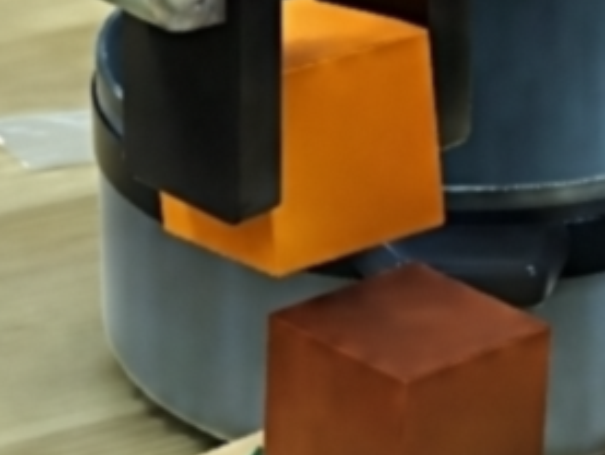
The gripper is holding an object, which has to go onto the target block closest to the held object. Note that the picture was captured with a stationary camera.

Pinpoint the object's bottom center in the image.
(304, 228)
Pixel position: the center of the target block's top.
(410, 318)
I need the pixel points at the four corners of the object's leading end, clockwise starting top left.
(162, 232), (329, 180), (446, 224), (277, 278)
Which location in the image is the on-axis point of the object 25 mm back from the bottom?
(285, 35)
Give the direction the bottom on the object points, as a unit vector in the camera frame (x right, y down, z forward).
[0.07, 0.94, 0.34]
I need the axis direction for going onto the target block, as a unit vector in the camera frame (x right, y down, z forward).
[-0.06, 0.91, 0.41]
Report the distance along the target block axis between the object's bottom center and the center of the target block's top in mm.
8 mm
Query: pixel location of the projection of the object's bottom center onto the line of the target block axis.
(413, 256)
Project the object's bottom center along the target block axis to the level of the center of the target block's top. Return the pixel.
(301, 289)
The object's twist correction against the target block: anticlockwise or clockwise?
The twist correction is anticlockwise.
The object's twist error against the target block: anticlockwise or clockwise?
The twist error is clockwise.
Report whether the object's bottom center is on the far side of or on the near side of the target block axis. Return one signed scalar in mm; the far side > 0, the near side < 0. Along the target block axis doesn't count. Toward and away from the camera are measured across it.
7
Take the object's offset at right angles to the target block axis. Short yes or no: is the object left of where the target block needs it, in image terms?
Yes
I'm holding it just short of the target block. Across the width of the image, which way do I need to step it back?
To the right.
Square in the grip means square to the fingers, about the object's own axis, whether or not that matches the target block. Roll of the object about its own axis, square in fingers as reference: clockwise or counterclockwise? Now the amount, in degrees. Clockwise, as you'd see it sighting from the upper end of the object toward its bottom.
Clockwise, 7°
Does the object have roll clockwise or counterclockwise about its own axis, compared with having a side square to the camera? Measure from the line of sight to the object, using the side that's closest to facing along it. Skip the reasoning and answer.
Counterclockwise
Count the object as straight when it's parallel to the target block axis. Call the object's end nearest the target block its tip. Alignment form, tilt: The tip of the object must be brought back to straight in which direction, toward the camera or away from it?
The tip must be brought back 5° away from the camera.
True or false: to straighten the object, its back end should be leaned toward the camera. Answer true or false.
true
